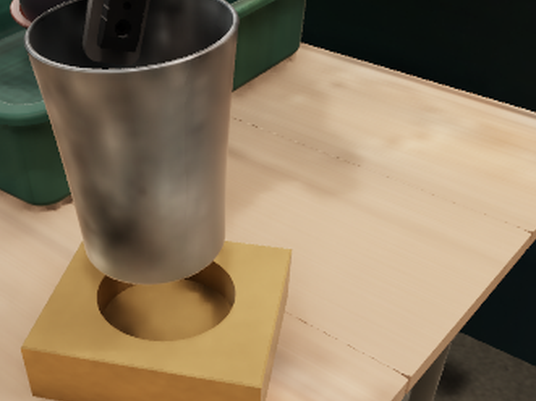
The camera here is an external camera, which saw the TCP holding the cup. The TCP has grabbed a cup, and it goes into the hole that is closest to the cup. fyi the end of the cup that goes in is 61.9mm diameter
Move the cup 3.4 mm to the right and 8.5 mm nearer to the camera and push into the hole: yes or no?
No. That move goes the wrong way. Tilt the cup's back end 3 degrees to the right, pivoting on its lower end. Move the cup 3.4 mm to the right and 8.5 mm further from the camera. Then slide it straight in.
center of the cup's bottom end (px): (155, 242)
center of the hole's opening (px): (166, 292)
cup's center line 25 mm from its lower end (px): (149, 194)
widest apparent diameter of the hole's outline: 139 px
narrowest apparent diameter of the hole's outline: 91 px
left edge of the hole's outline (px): (96, 296)
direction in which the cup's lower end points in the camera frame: [0.07, 0.73, 0.68]
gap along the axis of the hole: 36.9 mm
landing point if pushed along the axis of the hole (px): (159, 304)
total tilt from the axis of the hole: 3 degrees
